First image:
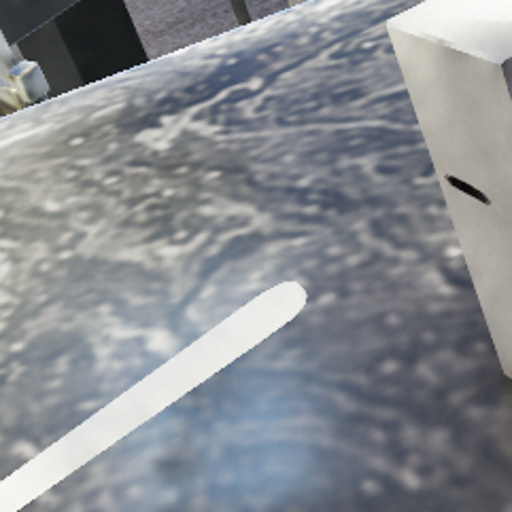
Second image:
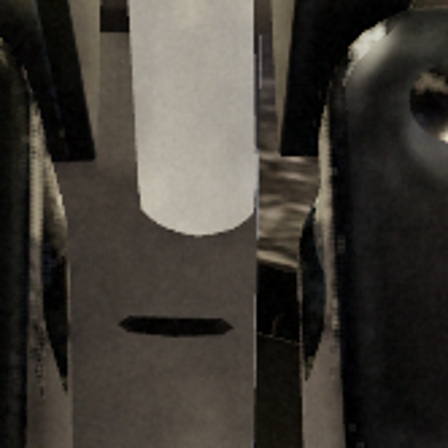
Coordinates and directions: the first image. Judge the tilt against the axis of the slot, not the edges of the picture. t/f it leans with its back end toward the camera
false
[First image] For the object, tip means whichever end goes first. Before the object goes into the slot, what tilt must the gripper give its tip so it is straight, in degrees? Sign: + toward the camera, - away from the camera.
-3.2°
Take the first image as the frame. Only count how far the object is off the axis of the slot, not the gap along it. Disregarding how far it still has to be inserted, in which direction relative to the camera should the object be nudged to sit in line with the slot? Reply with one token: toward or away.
toward
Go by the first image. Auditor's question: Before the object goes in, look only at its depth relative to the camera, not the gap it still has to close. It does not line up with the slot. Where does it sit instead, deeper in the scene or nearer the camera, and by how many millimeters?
Deeper in the scene, 5.4 mm
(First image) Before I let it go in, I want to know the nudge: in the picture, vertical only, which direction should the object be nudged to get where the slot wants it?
Up
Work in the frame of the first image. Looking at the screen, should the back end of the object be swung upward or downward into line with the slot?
upward
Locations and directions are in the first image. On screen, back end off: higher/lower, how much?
Lower, 7.1°
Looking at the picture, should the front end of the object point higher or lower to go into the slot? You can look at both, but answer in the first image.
lower
